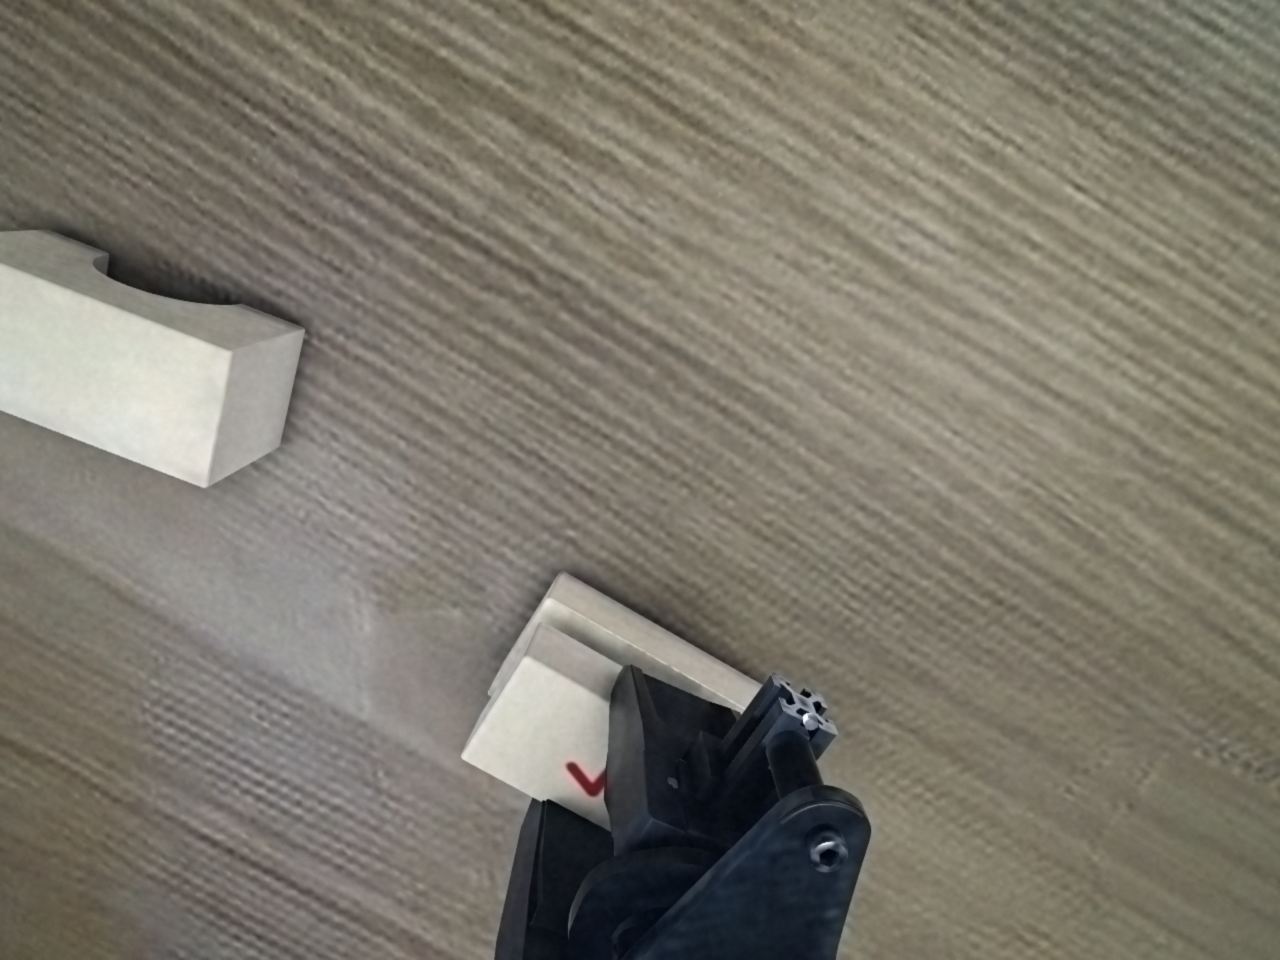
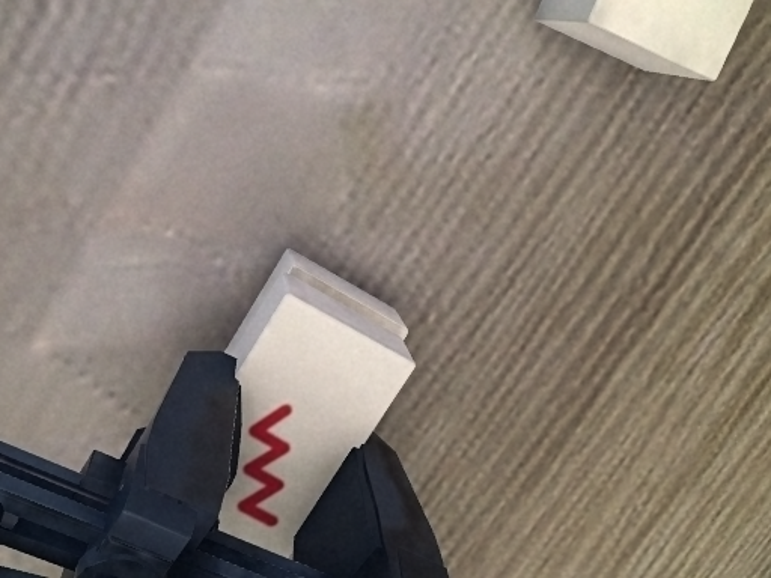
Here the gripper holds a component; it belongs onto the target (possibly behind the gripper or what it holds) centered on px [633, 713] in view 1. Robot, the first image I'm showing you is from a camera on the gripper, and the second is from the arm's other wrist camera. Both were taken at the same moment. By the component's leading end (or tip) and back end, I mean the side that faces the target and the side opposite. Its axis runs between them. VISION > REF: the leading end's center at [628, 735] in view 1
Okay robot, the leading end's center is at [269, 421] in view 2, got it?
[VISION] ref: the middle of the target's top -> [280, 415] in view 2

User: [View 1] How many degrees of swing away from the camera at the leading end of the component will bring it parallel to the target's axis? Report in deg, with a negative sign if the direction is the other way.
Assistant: +0.8
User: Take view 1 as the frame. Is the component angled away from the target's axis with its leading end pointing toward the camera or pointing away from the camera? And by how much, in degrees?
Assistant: Toward, 0.8°
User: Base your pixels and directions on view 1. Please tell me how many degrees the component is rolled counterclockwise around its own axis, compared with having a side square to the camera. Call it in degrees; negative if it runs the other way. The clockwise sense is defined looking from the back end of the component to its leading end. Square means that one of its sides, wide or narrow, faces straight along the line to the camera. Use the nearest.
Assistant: -20.2
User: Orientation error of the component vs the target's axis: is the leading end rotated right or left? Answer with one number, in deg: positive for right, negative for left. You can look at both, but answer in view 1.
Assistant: -0.9
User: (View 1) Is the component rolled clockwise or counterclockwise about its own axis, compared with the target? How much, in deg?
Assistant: Clockwise, 0.4°
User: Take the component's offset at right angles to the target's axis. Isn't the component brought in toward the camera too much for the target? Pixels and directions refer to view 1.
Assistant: No
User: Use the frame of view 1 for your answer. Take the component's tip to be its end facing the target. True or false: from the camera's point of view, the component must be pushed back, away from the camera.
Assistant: False
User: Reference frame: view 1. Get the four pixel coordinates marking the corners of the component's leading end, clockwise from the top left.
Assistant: [539, 618], [781, 754], [709, 844], [479, 716]
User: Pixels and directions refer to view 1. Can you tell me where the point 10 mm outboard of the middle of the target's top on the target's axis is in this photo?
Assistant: [627, 740]
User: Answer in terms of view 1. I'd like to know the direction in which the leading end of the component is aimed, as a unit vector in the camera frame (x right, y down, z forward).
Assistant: [0.11, -0.33, 0.94]
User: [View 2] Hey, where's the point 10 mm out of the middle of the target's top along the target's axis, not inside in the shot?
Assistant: [284, 436]
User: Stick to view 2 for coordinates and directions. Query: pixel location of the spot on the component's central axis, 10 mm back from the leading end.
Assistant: [271, 444]
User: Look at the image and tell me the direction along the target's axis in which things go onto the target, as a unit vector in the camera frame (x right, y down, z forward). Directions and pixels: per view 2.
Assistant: [-0.19, -0.29, 0.94]
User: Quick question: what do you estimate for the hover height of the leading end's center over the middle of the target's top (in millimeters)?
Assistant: 4.3 mm
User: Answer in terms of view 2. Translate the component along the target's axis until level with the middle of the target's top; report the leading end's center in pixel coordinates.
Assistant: [268, 413]
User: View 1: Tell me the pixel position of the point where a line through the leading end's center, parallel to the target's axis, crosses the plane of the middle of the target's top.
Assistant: [630, 724]
